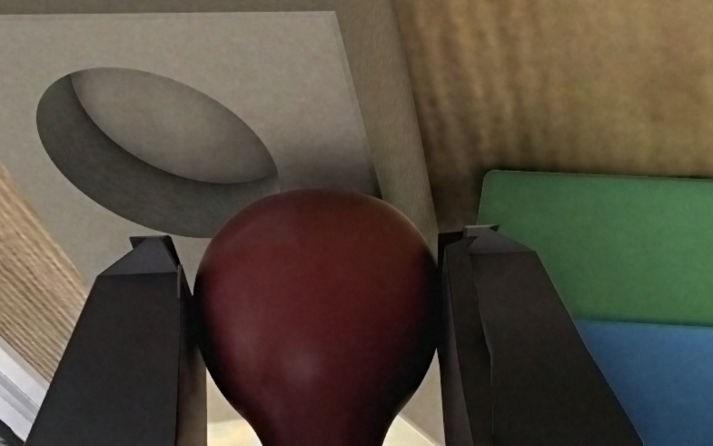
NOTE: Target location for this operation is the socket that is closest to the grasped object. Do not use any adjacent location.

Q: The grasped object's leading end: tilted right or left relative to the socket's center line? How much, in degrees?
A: 16 deg left
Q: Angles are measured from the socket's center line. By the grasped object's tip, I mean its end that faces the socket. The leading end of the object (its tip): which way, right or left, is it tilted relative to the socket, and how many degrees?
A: Left, 16°
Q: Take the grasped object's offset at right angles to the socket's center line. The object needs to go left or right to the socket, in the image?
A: Left
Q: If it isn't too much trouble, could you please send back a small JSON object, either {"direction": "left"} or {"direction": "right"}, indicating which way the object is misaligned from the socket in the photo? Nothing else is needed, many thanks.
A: {"direction": "right"}
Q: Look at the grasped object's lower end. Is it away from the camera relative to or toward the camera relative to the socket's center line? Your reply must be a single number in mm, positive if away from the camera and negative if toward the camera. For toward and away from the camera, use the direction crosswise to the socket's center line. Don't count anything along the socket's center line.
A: -10.3
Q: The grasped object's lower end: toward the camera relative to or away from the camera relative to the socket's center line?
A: Toward
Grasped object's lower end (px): (316, 247)
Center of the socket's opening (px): (157, 161)
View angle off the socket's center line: 55 deg
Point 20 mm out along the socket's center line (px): (106, 268)
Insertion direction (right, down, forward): [0.22, -0.74, 0.64]
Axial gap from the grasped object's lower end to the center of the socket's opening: 11.3 mm
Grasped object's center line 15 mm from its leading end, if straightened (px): (288, 341)
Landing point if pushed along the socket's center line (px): (335, 185)
